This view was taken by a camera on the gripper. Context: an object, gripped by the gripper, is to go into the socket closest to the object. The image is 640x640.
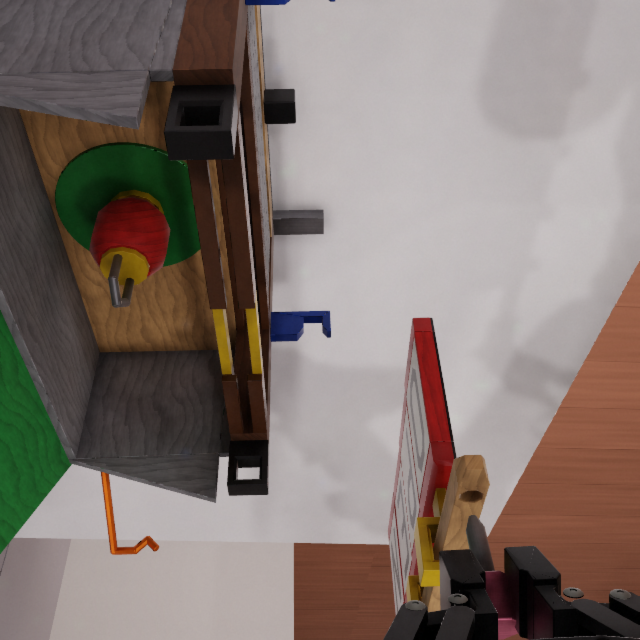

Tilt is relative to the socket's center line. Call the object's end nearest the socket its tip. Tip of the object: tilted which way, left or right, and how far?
2° to the left
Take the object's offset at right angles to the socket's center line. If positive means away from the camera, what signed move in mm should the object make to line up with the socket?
+1 mm
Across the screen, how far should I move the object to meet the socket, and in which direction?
1 mm to the right
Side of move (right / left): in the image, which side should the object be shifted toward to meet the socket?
Right
